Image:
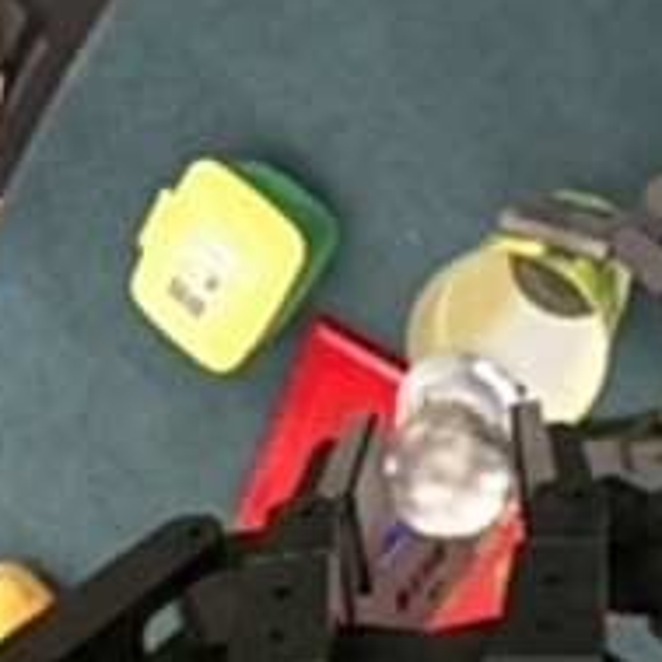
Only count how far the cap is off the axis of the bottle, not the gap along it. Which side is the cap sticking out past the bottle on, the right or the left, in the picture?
right
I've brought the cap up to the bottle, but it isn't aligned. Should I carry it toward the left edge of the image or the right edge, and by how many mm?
The left edge, 4.9 mm
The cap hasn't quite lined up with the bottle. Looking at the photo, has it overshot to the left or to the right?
It has overshot to the right.
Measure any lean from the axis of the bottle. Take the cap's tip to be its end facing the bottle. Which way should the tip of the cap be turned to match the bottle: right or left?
Right
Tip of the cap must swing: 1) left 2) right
2
